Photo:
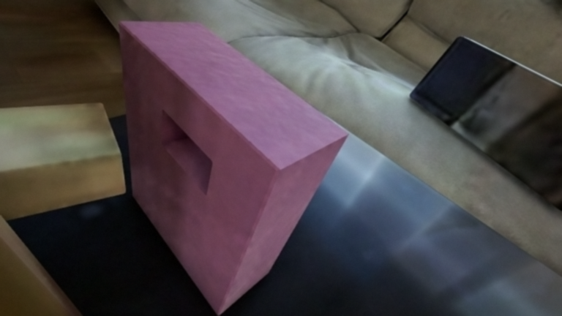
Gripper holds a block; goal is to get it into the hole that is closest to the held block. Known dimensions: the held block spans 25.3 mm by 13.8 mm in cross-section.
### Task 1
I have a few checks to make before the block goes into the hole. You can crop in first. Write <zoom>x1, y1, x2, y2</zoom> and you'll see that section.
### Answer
<zoom>0, 0, 290, 290</zoom>
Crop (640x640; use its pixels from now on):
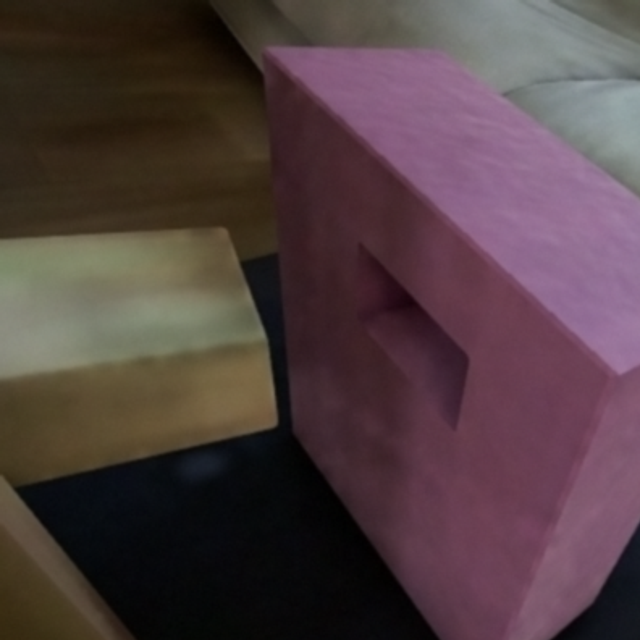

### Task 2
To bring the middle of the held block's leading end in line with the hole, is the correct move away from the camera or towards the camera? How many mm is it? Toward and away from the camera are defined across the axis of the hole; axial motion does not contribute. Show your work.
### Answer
Leading end at (251, 322), hole at (406, 336)
Gap along the axis ≈ 15.1 mm
Pushed straight in, it lands at (366, 291)
Its miss has a component of 22.9 px away from the camera
Scale that way ≈ 3.07 px/mm
Offset = 22.9 / 3.07 = 7.5 mm
So: towards, 7.5 mm

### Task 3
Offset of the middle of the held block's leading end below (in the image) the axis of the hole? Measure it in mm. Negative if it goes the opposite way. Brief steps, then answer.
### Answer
Leading end at (251, 322), hole at (406, 336)
Gap along the axis ≈ 15.1 mm
Pushed straight in, it lands at (366, 291)
Its miss has a component of 54.2 px up in the image
Scale that way ≈ 7.31 px/mm
Offset = 54.2 / 7.31 = 7.4 mm
So: -7.4

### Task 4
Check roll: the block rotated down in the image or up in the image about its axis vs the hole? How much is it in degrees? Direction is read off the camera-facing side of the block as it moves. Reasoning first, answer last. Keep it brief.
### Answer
Across its leading end, its midline runs from (245, 275) to (257, 364)
Matched to the hole, that would run from (246, 278) to (256, 361)
So it's rolled about 5° up in the image
So: up, 5 degrees

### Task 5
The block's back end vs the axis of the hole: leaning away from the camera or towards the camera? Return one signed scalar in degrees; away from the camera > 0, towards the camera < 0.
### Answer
9

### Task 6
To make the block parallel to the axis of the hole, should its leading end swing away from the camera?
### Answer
yes
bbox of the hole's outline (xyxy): [356, 239, 470, 433]
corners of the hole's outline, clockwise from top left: (358, 239), (470, 357), (455, 433), (356, 318)
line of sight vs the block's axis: 85 degrees
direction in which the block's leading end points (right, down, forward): [0.79, -0.18, 0.58]
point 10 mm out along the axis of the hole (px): (333, 360)
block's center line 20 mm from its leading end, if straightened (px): (42, 378)
